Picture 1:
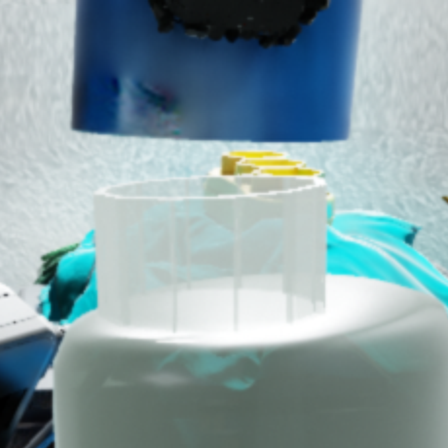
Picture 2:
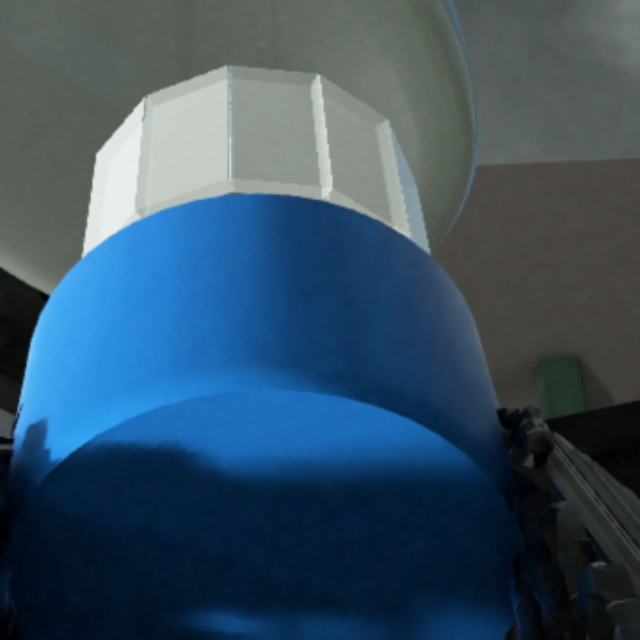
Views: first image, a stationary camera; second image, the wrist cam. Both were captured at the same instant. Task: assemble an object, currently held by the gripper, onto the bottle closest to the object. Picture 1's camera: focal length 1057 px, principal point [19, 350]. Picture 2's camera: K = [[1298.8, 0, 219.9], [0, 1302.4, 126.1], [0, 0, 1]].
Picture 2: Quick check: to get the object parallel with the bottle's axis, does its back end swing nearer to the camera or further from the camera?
Further

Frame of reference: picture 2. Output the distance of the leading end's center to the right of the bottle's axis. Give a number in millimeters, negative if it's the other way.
0
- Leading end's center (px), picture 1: [207, 133]
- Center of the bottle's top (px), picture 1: [208, 185]
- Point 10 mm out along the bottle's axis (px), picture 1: [207, 113]
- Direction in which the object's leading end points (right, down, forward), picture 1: [-0.03, 0.97, 0.25]
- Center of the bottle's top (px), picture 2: [256, 326]
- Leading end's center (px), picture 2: [255, 387]
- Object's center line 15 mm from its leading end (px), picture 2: [261, 521]
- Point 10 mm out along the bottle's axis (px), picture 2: [258, 410]
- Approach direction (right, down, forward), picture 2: [0.00, -0.56, 0.83]
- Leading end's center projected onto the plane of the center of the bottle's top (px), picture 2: [253, 327]
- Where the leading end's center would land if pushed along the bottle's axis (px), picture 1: [207, 185]
